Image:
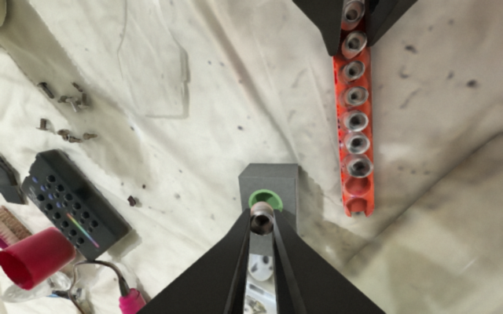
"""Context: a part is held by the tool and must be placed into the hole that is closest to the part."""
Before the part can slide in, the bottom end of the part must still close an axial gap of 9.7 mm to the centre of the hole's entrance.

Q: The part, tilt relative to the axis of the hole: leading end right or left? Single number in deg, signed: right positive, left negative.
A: -8

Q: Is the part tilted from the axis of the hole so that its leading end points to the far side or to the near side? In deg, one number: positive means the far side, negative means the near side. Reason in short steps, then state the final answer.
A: Leading end at (261, 212)
10 mm back along its center line: (262, 218)
If it were straight, that would be at (257, 222)
The difference has a component of 4.4 px to the near side
At about 1.48 px/mm, that's 4.4 / 1.48 = 3.0 mm
Its rear end leans asin(3.0 / 10) = 17° that way, so its leading end points to the far side
Answer: 17

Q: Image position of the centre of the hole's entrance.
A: (265, 204)

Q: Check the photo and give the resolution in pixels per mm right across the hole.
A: 1.6

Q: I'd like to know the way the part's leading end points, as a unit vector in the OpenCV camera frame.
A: [0.04, -0.07, 1.00]

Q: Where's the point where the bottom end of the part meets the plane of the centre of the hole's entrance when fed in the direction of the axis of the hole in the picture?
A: (265, 204)

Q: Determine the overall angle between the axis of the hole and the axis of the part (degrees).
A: 19 degrees
